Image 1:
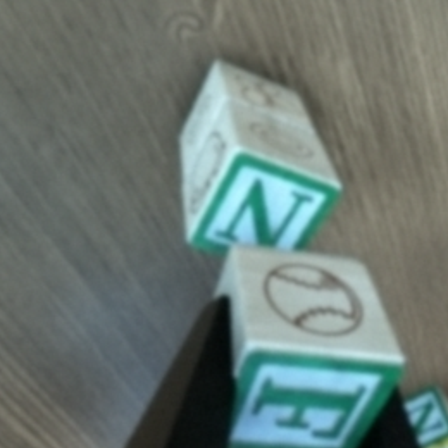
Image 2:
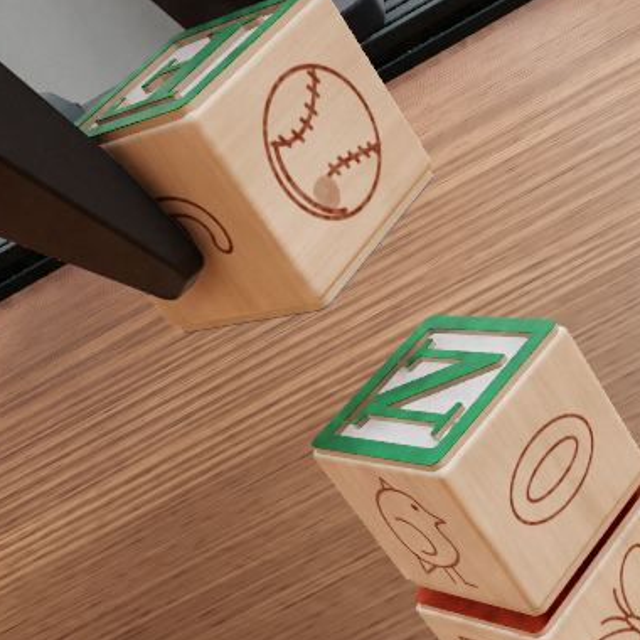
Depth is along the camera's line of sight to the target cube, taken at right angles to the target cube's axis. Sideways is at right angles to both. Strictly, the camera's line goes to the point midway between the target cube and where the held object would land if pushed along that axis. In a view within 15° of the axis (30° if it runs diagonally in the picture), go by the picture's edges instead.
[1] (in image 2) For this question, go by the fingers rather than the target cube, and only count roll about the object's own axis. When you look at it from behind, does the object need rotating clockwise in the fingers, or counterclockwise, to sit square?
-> clockwise
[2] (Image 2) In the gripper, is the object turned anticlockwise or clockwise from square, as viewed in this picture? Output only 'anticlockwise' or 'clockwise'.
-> anticlockwise
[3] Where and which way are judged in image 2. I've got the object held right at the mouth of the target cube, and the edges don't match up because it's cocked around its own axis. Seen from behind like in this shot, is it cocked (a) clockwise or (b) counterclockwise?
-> b
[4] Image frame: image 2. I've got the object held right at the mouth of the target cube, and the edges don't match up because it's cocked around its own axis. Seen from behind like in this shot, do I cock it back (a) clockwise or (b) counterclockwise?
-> a
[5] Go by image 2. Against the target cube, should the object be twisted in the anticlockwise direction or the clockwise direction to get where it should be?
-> clockwise
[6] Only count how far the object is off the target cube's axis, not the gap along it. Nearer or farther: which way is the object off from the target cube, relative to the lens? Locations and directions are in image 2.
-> Farther
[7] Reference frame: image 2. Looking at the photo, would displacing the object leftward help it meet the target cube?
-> No
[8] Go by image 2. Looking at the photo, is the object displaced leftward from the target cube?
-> Yes
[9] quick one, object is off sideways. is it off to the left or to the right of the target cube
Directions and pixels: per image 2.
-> to the left
